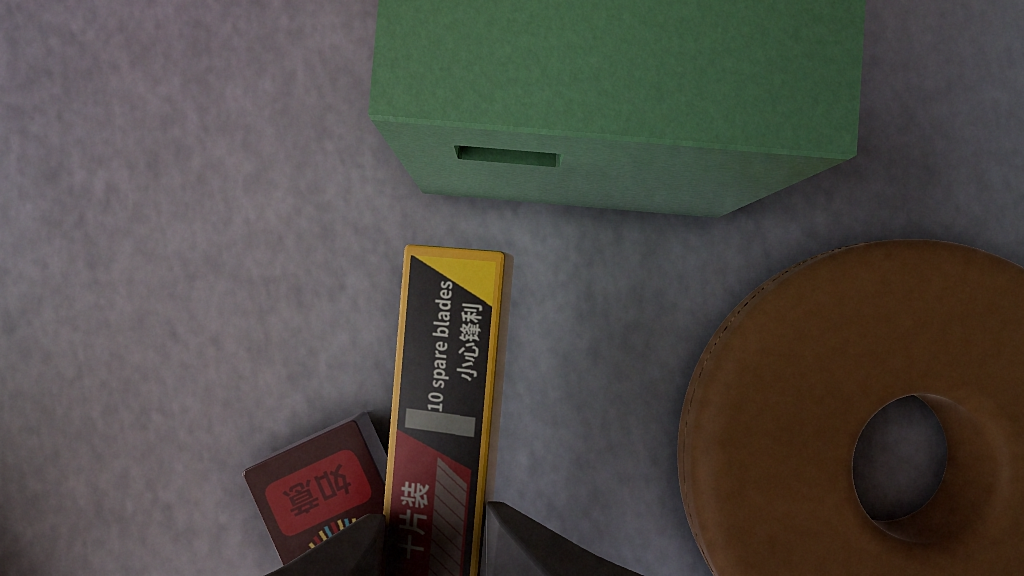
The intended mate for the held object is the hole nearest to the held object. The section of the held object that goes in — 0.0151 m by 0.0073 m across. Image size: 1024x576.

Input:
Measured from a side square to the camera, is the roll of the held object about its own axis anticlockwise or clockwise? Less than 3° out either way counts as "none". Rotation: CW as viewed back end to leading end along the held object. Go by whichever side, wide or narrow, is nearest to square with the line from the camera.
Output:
Anticlockwise
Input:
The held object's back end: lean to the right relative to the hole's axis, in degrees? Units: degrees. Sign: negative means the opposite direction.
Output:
0
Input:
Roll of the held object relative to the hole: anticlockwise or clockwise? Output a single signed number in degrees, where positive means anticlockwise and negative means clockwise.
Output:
11
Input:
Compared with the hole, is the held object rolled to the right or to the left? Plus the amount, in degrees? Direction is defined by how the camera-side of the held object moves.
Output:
Left, 11°
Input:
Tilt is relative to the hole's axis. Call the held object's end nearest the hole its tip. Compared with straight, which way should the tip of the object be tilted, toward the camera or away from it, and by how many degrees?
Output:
Away from the camera, 4°
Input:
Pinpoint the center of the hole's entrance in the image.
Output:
(508,156)
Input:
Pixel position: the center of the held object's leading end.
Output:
(460,248)
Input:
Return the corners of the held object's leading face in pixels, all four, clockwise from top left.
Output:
(403,243), (505,251), (515,253), (420,246)
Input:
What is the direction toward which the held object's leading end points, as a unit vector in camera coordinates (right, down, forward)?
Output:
[0.08, -1.00, -0.02]
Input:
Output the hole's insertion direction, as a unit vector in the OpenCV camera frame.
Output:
[0.08, -1.00, 0.04]
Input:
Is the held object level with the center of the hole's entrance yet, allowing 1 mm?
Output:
No
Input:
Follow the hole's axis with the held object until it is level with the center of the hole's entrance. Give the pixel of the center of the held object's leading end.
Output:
(468,152)
